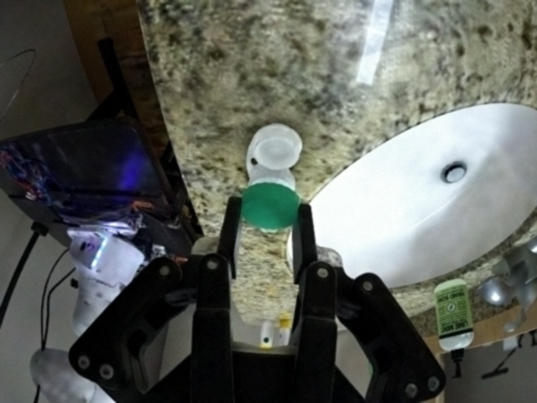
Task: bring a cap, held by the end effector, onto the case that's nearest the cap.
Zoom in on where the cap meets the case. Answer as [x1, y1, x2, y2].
[200, 100, 340, 240]
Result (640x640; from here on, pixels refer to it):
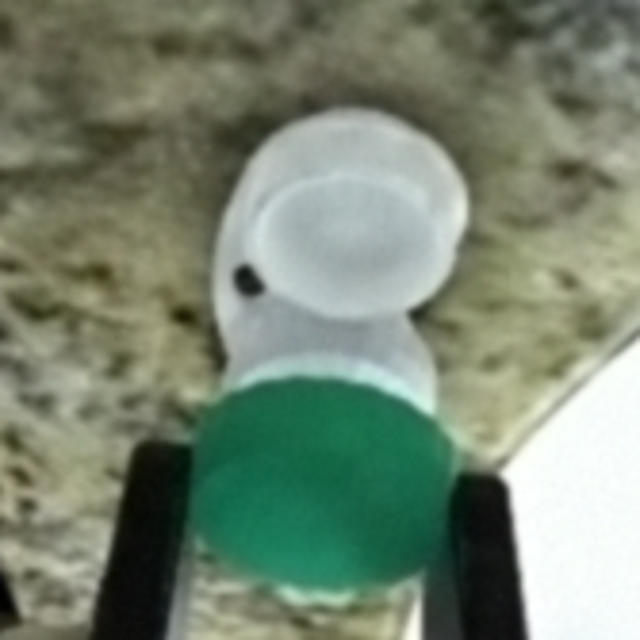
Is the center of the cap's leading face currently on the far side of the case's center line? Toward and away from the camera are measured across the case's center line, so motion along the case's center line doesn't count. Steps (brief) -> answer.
Leading end at (324, 464), case at (349, 248)
Gap along the axis ≈ 28.0 mm
Pushed straight on, it lands at (343, 293)
Its miss has a component of 45.9 px away from the camera
Scale that way ≈ 5.53 px/mm
Offset = 45.9 / 5.53 = 8.3 mm
=> yes
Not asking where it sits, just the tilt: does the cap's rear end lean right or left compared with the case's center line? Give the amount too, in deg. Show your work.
Leading end at (324, 464)
10 mm back along its center line: (315, 536)
If it were straight, that would be at (316, 537)
The difference has a component of 1.6 px left
At about 9.0 px/mm, that's 1.6 / 9.0 = 0.2 mm
Its rear end leans asin(0.2 / 10) = 1° that way, so its leading end points right
=> 1° left
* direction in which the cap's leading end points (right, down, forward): [0.11, -0.80, 0.59]
